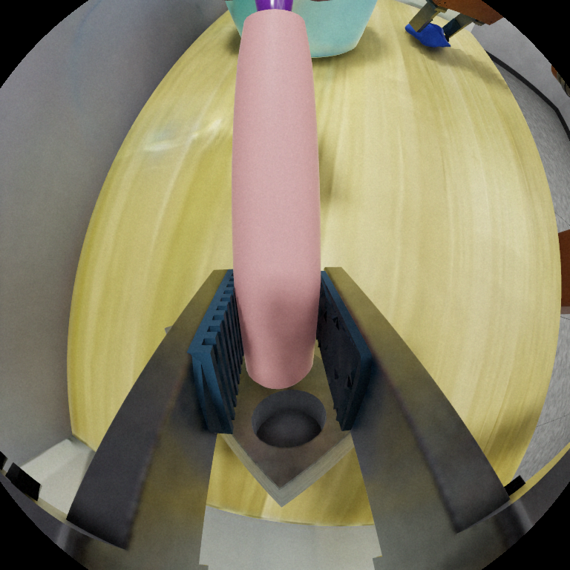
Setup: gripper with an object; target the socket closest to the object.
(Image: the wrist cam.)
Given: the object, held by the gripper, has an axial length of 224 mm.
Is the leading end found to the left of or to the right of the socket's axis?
left
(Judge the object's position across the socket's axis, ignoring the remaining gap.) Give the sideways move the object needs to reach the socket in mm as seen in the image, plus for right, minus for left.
+3 mm
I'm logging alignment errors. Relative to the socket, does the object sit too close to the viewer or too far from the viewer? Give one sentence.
It sits too far from the viewer.
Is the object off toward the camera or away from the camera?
away from the camera
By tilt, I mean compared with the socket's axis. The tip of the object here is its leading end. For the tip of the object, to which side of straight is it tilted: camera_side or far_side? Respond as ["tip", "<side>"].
["tip", "far_side"]
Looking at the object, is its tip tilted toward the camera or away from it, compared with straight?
away
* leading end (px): (280, 369)
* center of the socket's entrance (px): (288, 416)
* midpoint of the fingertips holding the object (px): (278, 303)
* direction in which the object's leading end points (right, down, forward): [0.02, 0.88, 0.47]
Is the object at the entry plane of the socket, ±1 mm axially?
no
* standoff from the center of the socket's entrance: 9 mm
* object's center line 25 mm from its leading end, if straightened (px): (278, 308)
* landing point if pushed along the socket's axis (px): (280, 384)
